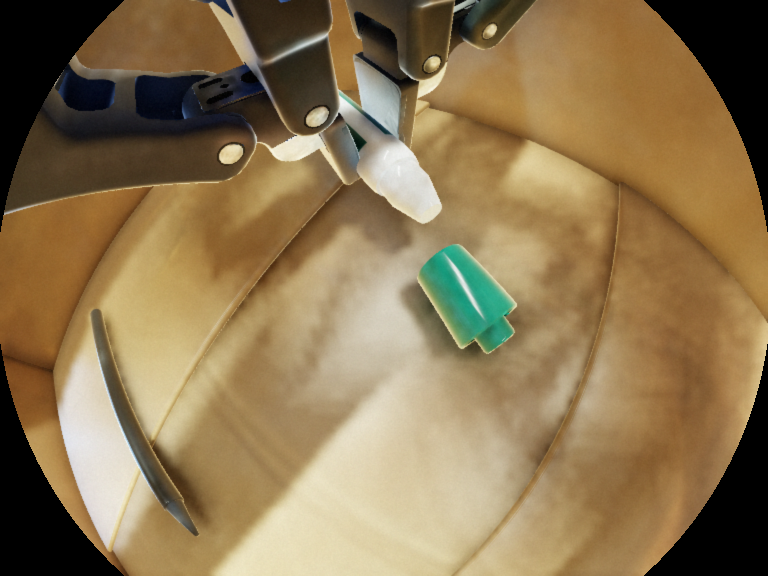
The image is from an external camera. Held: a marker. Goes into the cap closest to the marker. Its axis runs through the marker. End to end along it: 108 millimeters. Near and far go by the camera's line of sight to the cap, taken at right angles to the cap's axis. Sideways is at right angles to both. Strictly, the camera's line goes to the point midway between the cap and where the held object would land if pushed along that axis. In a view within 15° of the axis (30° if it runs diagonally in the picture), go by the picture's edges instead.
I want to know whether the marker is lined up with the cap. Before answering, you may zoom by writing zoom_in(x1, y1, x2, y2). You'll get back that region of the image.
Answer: zoom_in(330, 70, 570, 310)
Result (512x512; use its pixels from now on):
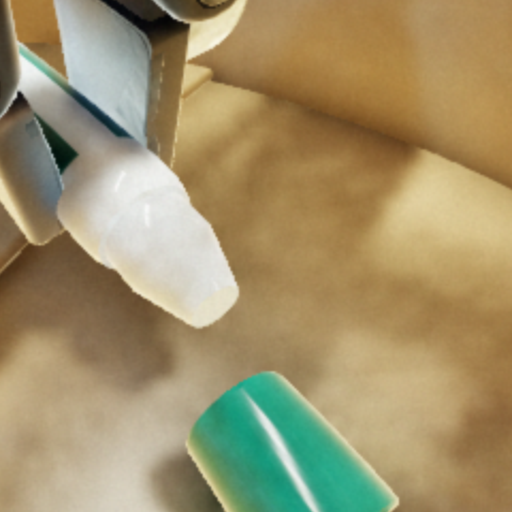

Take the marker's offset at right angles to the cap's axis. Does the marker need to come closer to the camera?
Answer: No.

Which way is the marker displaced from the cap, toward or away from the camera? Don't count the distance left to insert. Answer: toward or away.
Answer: toward

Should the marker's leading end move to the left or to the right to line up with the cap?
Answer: Left

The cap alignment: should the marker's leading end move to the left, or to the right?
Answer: Left

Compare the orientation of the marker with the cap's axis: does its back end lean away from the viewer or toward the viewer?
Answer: Toward

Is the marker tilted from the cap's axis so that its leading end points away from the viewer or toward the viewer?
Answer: Away
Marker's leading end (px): (215, 307)
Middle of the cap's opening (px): (234, 412)
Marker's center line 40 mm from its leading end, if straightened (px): (71, 164)
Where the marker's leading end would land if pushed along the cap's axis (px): (269, 366)
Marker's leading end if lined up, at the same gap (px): (185, 353)
